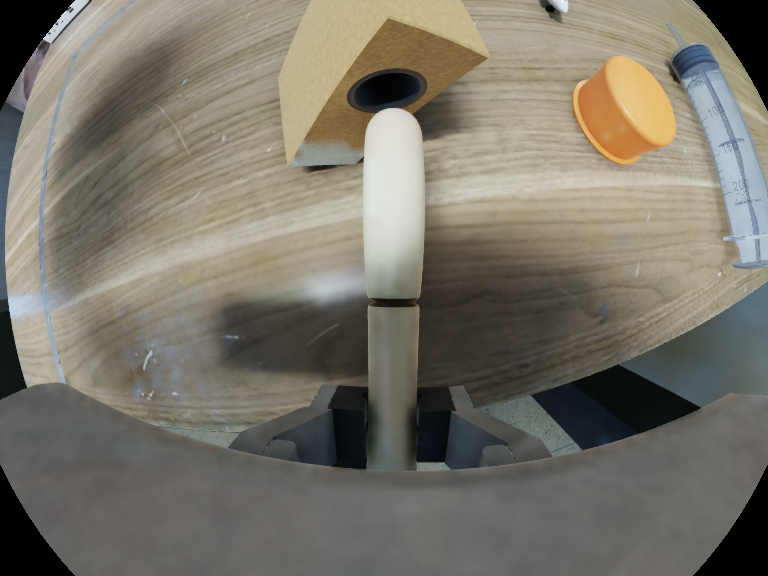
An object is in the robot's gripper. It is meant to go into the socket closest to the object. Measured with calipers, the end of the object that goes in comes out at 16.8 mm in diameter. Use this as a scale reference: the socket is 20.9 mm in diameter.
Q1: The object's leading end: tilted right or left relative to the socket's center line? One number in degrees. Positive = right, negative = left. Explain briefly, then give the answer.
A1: Leading end at [393, 112]
50 mm back along its center line: [393, 280]
If it were straight, that would be at [430, 276]
The difference has a component of 35.5 px left
At about 3.72 px/mm, that's 35.5 / 3.72 = 9.5 mm
Its back end leans asin(9.5 / 50) = 11° that way, so its leading end points right
Answer: +11
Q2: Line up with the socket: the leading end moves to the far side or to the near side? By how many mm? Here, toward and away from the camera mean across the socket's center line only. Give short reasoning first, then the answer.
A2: Leading end at [393, 112], socket at [387, 92]
Gap along the axis ≈ 7.6 mm
Pushed straight in, it lands at [388, 93]
Its miss has a component of 0.5 px to the far side
Scale that way ≈ 1.67 px/mm
Offset = 0.5 / 1.67 = 0.3 mm
Answer: 0.3 mm to the near side
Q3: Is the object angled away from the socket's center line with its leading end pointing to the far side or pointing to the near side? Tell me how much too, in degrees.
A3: 5° to the far side
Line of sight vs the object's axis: 56°
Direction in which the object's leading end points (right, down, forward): [0.01, -1.00, -0.01]
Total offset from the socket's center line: 0.4 mm
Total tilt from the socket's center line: 12°
